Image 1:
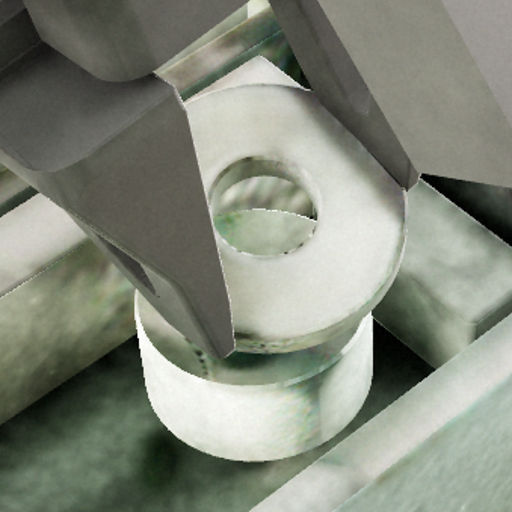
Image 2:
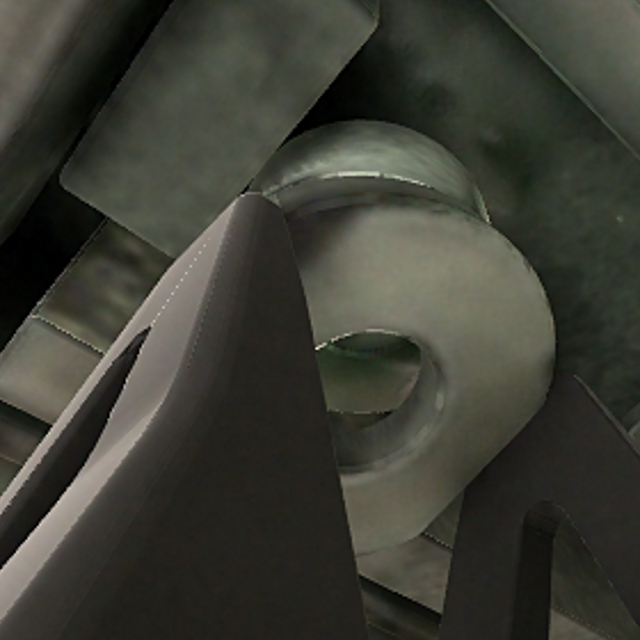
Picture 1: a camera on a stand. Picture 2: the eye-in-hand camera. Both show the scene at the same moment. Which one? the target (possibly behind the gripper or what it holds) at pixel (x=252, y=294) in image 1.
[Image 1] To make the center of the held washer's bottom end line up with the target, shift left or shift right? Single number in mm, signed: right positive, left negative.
-3.1

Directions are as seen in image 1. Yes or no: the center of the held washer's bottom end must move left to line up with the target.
yes

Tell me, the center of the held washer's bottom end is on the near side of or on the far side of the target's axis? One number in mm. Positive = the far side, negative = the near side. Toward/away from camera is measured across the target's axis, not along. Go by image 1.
+0.6

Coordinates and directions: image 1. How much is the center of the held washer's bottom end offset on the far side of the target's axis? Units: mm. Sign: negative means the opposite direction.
+0.6

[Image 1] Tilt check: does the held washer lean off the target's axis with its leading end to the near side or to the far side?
far side

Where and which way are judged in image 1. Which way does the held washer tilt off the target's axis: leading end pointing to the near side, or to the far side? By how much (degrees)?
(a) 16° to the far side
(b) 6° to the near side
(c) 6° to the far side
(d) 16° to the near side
a

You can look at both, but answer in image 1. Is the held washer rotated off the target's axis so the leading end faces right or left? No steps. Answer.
left

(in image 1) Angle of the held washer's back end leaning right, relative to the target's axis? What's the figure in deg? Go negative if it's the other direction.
+2
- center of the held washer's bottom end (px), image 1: (265, 224)
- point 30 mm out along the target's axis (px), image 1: (241, 171)
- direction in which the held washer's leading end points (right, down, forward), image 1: [-0.05, 0.43, 0.90]
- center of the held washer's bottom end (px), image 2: (347, 369)
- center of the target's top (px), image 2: (362, 309)
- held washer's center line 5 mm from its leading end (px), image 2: (357, 394)
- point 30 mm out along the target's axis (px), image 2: (354, 478)
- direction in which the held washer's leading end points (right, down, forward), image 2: [-0.30, -0.45, 0.84]
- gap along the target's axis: 16.4 mm
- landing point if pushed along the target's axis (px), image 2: (352, 292)
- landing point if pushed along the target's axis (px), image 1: (270, 290)
